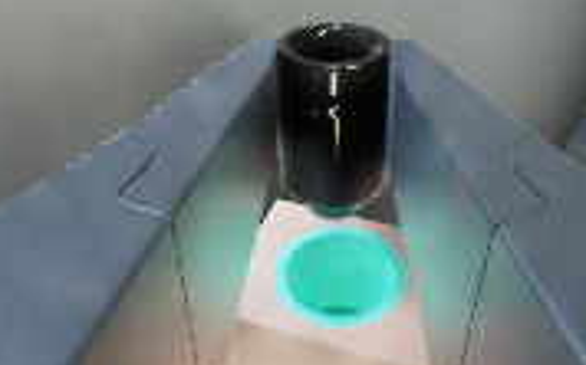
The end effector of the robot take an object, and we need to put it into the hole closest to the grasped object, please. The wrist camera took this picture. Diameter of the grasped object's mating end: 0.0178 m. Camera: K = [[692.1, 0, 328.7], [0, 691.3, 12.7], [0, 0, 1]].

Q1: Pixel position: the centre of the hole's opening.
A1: [339, 272]
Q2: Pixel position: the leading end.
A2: [333, 204]
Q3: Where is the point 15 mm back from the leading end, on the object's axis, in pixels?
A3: [334, 125]
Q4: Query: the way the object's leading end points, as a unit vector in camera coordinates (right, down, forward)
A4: [0.00, 0.94, 0.34]
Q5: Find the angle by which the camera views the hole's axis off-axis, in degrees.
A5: 45
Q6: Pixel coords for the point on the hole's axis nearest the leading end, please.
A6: [340, 227]
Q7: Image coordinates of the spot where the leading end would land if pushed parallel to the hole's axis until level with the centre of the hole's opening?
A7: [333, 247]
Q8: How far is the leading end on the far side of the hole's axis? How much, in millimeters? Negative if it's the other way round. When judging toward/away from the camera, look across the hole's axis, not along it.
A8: 5.7
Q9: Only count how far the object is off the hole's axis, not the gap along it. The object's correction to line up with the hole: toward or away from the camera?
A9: Toward
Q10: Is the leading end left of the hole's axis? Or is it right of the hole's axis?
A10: left
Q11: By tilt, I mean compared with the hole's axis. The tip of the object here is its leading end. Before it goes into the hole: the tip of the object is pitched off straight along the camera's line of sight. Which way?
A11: Toward the lens
